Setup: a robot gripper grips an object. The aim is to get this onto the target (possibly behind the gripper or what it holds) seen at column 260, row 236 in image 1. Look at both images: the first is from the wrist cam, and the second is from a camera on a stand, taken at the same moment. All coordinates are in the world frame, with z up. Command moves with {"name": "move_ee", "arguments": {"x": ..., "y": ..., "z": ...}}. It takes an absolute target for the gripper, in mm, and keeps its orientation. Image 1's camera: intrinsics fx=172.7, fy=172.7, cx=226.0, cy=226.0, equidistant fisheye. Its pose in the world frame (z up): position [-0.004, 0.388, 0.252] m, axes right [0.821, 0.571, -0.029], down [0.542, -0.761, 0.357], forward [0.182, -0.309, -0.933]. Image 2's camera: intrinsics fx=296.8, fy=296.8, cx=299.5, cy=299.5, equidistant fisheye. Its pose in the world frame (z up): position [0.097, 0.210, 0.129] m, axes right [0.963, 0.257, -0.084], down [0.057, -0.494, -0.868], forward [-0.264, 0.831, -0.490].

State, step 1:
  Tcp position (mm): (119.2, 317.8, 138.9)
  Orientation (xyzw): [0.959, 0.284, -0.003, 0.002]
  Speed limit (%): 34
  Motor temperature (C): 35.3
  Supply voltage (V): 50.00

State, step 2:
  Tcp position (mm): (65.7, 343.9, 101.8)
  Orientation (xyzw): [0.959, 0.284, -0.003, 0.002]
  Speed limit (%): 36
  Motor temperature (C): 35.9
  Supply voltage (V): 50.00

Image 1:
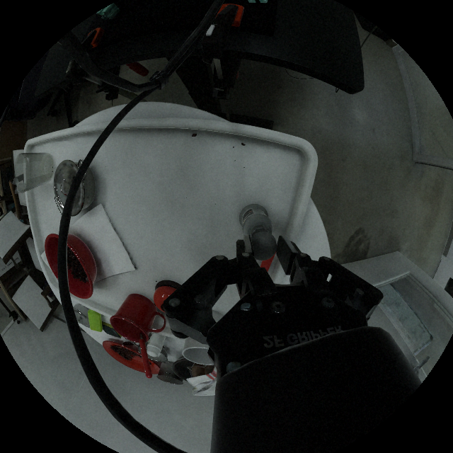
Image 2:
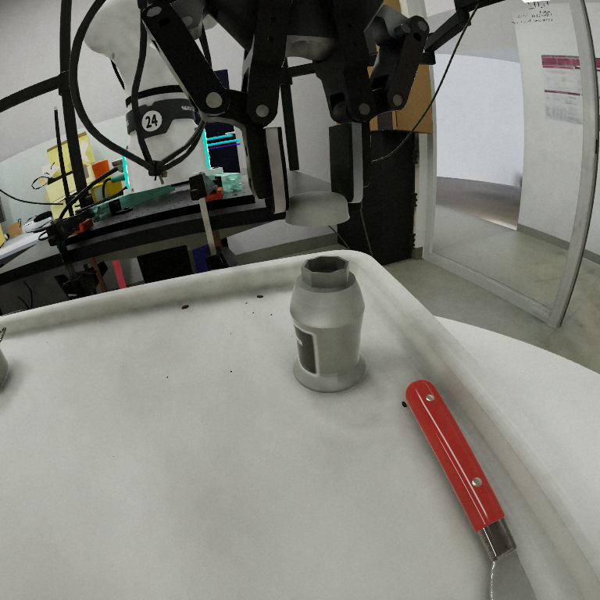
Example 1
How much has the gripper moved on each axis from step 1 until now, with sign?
(-53.5, 26.1, -37.1)
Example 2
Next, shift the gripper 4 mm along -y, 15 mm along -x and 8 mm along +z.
{"name": "move_ee", "arguments": {"x": 50.7, "y": 339.9, "z": 109.8}}
